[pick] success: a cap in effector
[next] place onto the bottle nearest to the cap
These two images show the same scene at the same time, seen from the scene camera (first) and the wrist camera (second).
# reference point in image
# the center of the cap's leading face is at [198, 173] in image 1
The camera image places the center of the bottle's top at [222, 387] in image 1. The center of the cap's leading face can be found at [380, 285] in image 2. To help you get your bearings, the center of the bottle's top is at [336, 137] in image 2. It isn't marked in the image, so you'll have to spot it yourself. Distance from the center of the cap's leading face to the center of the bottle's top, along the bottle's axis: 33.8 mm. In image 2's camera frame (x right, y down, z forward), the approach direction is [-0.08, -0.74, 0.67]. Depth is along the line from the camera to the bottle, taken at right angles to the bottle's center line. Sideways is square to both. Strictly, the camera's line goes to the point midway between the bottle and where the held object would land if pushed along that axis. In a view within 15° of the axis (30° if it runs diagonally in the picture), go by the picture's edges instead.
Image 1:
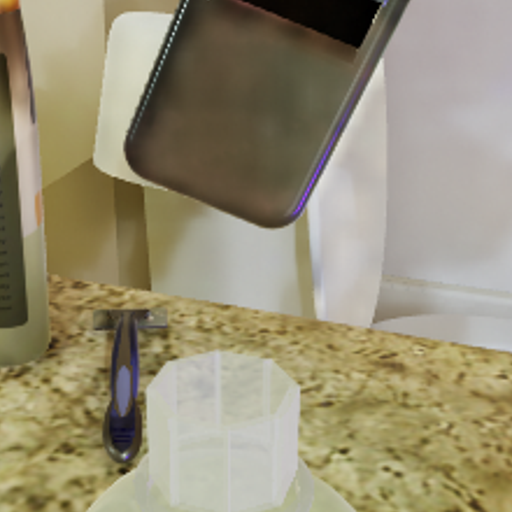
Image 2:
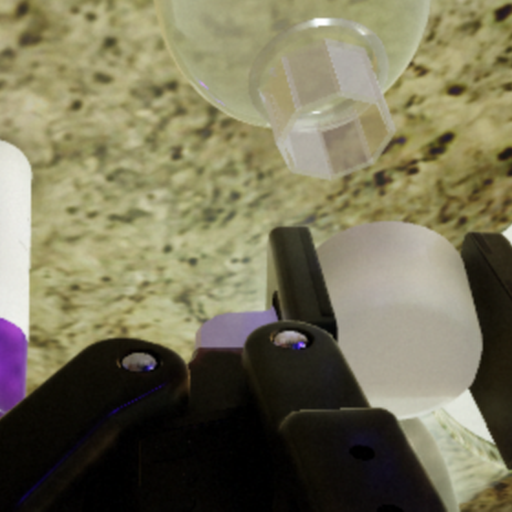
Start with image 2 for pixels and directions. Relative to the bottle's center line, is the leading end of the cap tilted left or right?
right

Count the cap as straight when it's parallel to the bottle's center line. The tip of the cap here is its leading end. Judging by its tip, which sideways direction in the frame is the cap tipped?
Right

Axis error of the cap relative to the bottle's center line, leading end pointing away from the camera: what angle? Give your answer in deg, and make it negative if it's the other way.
11

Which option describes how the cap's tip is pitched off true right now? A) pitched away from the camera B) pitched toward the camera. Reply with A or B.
A

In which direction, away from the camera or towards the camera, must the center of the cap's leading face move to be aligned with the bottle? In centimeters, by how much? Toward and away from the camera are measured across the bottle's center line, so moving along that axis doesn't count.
towards, 0.32 cm

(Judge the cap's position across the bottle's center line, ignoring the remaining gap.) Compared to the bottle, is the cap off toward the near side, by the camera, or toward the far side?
Toward the far side, 3.2 mm.
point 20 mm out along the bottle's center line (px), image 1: [222, 265]
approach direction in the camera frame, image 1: [0.07, 0.89, 0.45]
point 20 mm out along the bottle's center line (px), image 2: [360, 214]
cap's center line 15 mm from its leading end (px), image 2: [391, 348]
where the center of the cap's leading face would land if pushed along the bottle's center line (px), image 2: [337, 149]
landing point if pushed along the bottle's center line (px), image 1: [200, 389]
